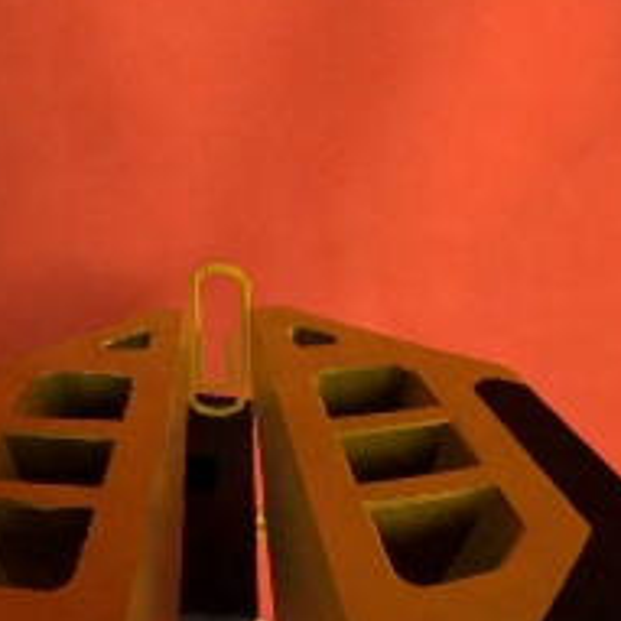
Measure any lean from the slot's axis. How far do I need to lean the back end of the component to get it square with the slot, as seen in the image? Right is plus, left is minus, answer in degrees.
12°

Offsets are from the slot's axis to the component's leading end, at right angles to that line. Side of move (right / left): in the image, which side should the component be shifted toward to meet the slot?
Left

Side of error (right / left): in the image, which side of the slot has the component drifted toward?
Right

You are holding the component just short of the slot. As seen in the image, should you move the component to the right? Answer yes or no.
No

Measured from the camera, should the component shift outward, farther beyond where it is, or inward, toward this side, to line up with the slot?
Inward

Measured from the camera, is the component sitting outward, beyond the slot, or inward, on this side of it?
Outward

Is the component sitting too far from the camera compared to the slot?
Yes
